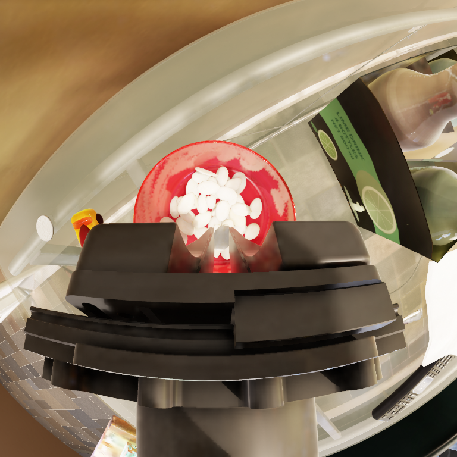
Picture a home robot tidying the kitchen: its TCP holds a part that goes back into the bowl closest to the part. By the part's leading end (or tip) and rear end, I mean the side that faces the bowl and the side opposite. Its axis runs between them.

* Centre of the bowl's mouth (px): (211, 226)
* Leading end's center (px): (222, 237)
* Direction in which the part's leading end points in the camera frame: [0.10, -0.16, 0.98]
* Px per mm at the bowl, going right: 1.4
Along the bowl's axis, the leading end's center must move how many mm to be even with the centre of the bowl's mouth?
Can't tell exactly from nearly end-on: about 0 to 16 mm. A side view would settle it.
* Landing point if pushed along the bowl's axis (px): (222, 236)
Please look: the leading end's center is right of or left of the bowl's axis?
Right
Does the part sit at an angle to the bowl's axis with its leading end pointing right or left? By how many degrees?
Can't tell exactly from this view: somewhere between 22 degrees left and 16 degrees right. I'd look again from closer, or from another side.
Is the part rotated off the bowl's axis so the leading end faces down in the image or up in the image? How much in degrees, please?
Unclear from this view: somewhere between 17 degrees up and 20 degrees down. A closer look or another angle would help.
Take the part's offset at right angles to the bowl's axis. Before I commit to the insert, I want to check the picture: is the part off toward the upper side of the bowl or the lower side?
It's off toward the lower side in the picture.
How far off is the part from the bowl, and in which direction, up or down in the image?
6.8 mm down
